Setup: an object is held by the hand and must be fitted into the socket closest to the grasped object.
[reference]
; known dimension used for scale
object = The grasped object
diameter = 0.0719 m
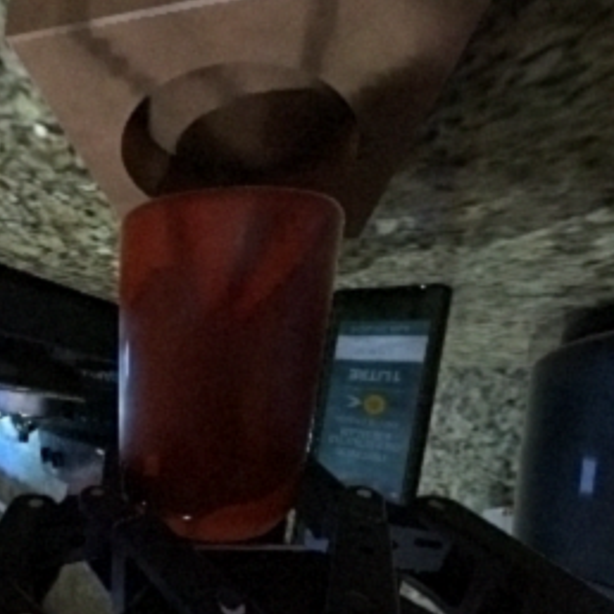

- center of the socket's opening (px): (230, 164)
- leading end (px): (226, 214)
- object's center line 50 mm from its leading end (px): (214, 362)
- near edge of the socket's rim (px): (245, 61)
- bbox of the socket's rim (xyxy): [120, 62, 358, 221]
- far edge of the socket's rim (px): (222, 221)
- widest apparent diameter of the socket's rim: 238 px
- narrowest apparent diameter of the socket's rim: 159 px
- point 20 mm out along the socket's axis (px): (221, 226)
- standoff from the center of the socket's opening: 14.4 mm
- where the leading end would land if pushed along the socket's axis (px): (232, 170)
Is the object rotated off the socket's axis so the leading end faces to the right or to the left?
left
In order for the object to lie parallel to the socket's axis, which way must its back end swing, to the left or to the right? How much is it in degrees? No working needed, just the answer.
left, 5°
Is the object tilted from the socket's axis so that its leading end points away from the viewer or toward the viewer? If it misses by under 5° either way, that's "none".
toward
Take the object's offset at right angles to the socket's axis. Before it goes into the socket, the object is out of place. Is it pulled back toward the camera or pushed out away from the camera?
Pushed out
